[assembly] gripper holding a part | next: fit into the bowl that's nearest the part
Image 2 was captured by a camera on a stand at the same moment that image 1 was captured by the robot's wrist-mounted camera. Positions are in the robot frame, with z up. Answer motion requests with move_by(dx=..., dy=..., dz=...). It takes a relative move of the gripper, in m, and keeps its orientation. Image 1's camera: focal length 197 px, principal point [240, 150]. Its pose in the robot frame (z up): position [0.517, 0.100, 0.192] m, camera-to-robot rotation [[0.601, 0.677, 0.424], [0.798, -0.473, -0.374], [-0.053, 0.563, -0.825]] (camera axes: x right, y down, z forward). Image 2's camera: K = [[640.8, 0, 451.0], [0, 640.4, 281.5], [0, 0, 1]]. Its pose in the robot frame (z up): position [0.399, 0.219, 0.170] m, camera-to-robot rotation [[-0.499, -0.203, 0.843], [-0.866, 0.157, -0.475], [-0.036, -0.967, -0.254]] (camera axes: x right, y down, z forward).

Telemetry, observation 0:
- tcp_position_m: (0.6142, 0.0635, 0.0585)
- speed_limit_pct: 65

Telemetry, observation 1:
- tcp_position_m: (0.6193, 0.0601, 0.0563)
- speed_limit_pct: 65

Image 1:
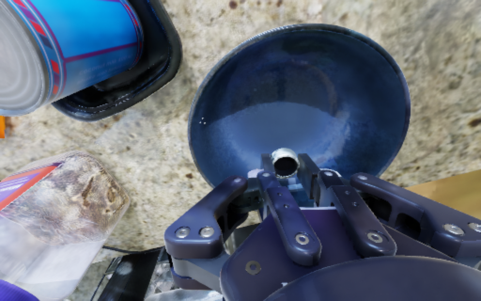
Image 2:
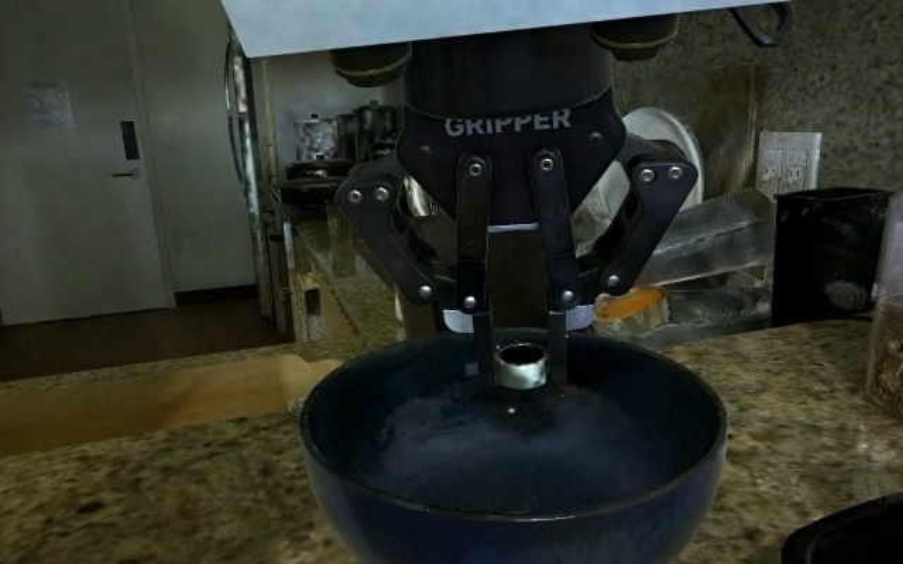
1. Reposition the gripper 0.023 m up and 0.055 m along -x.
move_by(dx=-0.0550, dy=0.0000, dz=0.0230)
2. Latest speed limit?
65%
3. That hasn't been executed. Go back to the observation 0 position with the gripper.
move_by(dx=-0.0051, dy=0.0034, dz=0.0022)
